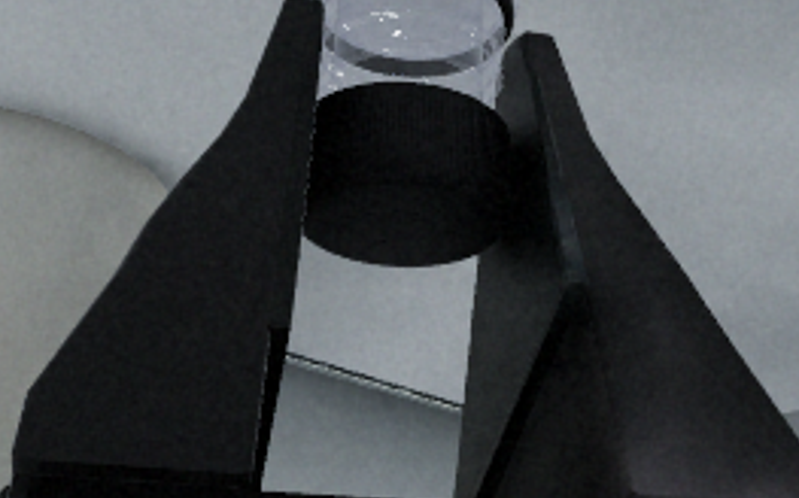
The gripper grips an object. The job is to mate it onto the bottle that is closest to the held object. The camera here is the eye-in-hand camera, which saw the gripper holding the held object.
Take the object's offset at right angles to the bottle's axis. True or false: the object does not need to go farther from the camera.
True

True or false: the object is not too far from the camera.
False
